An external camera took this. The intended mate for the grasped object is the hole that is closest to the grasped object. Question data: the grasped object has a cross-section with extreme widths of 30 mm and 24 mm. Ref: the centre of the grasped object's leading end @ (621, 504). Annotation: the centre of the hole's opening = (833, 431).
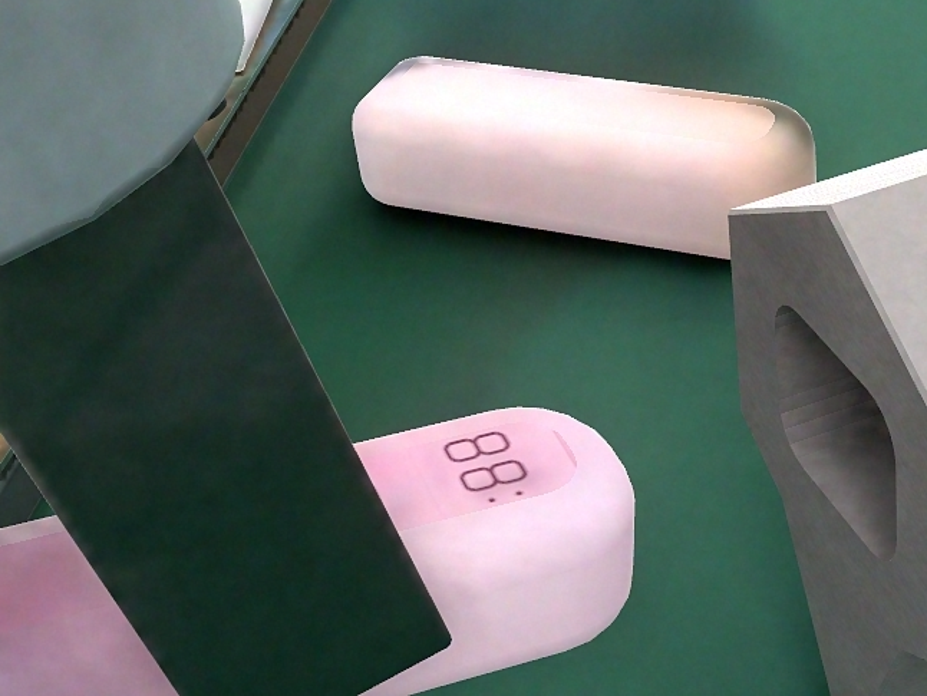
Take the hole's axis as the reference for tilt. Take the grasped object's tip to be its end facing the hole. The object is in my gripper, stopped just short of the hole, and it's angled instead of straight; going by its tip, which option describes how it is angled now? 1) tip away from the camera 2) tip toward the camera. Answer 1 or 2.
1
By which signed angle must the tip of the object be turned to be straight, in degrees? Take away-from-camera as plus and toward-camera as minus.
-3.8°
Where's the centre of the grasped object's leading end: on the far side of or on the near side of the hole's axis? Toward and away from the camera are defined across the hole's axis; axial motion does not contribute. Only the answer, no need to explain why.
Far side
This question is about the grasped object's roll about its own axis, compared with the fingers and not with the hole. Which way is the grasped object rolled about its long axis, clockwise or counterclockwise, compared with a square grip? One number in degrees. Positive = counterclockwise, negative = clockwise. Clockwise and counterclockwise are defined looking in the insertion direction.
-2.3
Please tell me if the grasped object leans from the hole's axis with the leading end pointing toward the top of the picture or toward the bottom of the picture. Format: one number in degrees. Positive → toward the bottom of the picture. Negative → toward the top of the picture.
4.1
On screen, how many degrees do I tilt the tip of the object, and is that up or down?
4.1°, up
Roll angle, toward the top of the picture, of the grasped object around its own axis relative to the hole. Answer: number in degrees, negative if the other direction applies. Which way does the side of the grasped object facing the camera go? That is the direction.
-1.9
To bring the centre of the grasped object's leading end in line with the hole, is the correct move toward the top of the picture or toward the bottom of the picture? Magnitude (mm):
0.1 mm up
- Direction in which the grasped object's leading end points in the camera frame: [0.93, -0.21, 0.30]
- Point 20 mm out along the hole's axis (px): (690, 480)
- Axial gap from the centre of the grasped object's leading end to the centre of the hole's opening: 25.1 mm
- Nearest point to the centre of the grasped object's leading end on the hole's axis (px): (653, 492)
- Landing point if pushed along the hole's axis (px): (791, 446)
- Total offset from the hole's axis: 17.4 mm
